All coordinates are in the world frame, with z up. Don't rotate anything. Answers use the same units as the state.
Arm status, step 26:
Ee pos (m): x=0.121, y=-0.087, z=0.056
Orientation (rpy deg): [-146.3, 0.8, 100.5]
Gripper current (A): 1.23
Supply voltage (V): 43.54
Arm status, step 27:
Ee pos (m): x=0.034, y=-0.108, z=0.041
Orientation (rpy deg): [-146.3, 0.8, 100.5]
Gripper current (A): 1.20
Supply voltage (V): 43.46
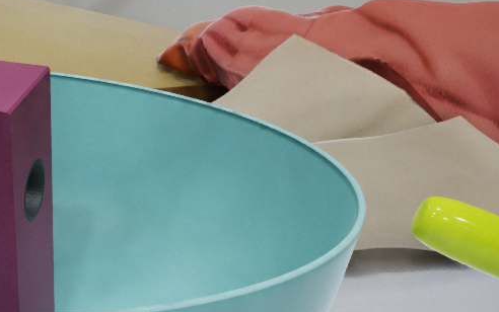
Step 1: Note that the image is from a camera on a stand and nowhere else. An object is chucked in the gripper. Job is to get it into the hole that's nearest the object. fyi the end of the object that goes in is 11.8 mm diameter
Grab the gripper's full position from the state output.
x=0.034, y=-0.108, z=0.041
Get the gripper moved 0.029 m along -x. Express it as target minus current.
x=-0.029, y=0.000, z=0.000
